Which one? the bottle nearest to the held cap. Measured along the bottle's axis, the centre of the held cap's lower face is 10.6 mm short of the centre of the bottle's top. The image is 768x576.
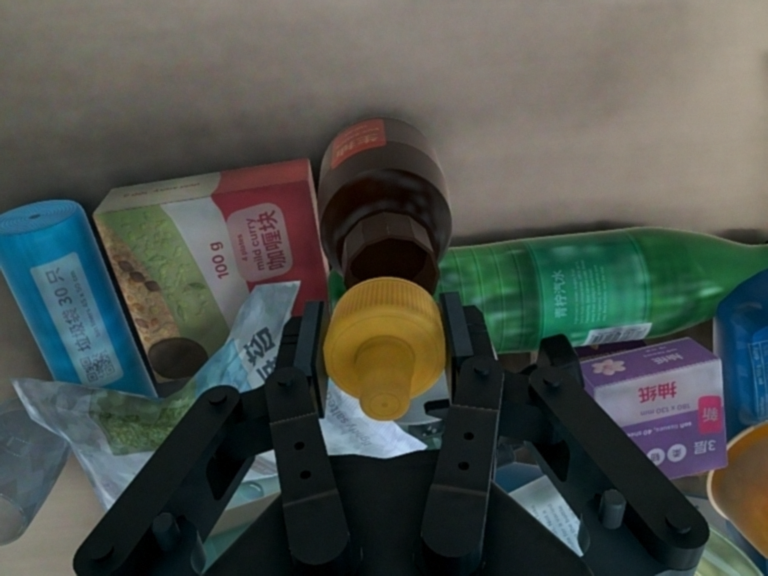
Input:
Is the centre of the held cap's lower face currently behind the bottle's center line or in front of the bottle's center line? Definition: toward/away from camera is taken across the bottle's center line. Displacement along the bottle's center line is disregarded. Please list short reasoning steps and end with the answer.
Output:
Leading end at [386, 321], bottle at [392, 277]
Gap along the axis ≈ 10.6 mm
Pushed straight on, it lands at [383, 305]
Its miss has a component of 25.4 px away from the viewer
Scale that way ≈ 2.3 px/mm
Offset = 25.4 / 2.3 = 11.0 mm
Final answer: Behind
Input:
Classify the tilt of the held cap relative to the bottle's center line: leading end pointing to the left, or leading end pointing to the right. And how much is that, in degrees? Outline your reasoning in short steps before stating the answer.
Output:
Leading end at [386, 321]
30 mm back along its center line: [388, 376]
If it were straight, that would be at [395, 375]
The difference has a component of 7.5 px to the left
At about 3.18 px/mm, that's 7.5 / 3.18 = 2.4 mm
Its back end leans asin(2.4 / 30) = 5° that way, so its leading end points to the right
Final answer: Right, 5°
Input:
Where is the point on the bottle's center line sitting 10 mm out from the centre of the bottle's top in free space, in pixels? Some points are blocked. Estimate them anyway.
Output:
[395, 292]
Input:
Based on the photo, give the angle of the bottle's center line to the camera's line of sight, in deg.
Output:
31°
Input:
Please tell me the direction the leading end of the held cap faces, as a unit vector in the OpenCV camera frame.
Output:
[-0.02, -0.53, 0.85]
